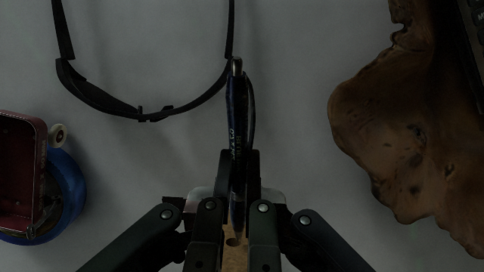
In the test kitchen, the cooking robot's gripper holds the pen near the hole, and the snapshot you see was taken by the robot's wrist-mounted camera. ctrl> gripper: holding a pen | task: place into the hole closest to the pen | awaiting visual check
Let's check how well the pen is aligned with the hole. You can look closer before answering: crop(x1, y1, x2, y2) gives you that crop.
crop(190, 170, 290, 270)
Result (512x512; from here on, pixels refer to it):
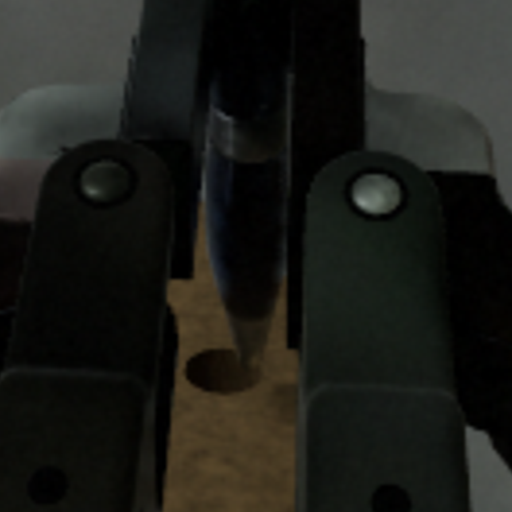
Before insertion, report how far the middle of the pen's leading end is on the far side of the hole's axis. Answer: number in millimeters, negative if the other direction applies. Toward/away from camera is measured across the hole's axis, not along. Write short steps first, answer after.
Leading end at (250, 364), hole at (223, 370)
Gap along the axis ≈ 6.1 mm
Pushed straight in, it lands at (248, 401)
Its miss has a component of 29.2 px toward the camera
Scale that way ≈ 4.0 px/mm
Offset = 29.2 / 4.0 = 7.3 mm
Final answer: -7.3
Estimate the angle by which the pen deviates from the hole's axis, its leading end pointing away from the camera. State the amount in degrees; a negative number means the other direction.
25
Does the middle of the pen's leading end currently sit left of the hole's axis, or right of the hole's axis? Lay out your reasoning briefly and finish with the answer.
Leading end at (250, 364), hole at (223, 370)
Gap along the axis ≈ 6.1 mm
Pushed straight in, it lands at (248, 401)
Its miss has a component of 26.6 px right
Scale that way ≈ 6.78 px/mm
Offset = 26.6 / 6.78 = 3.9 mm
Final answer: Right
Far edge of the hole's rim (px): (225, 348)
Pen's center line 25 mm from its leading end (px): (249, 259)
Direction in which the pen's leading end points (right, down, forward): [0.00, 0.78, 0.62]
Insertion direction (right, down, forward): [-0.05, 0.97, 0.24]
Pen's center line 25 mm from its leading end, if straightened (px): (259, 206)
